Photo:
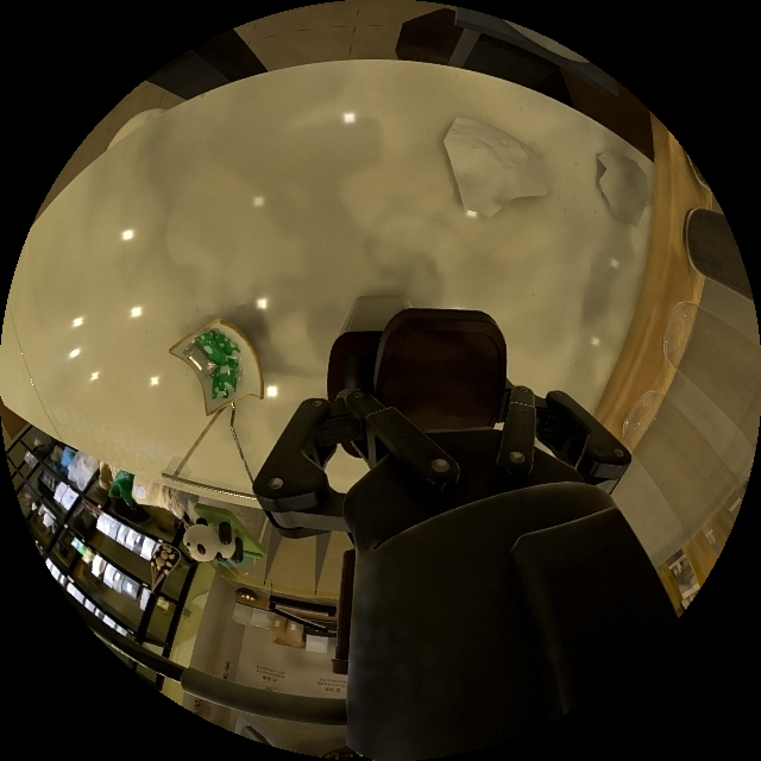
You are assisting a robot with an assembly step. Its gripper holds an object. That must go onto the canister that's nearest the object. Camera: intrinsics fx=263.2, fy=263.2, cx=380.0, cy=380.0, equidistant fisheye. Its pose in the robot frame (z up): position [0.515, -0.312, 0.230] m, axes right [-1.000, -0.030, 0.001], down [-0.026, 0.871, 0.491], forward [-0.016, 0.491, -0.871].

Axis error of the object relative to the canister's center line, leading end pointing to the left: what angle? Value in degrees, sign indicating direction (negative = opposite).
-1

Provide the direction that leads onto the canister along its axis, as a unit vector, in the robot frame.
[0.00, 0.00, -1.00]

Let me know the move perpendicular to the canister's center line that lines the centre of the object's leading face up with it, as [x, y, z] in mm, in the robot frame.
[30.1, 12.6, 0.0]

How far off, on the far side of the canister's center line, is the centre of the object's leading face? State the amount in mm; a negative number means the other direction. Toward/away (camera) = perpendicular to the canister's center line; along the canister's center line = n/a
-5.6

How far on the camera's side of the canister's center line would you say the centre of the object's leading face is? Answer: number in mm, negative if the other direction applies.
5.6

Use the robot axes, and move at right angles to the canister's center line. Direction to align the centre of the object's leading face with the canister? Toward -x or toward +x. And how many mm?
30.1 mm +x

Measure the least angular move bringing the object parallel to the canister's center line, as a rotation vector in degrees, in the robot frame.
[0, -1, 0]
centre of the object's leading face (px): (437, 396)
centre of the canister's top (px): (382, 404)
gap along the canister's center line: 8.9 mm
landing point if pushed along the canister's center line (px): (434, 387)
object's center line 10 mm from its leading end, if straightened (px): (441, 406)
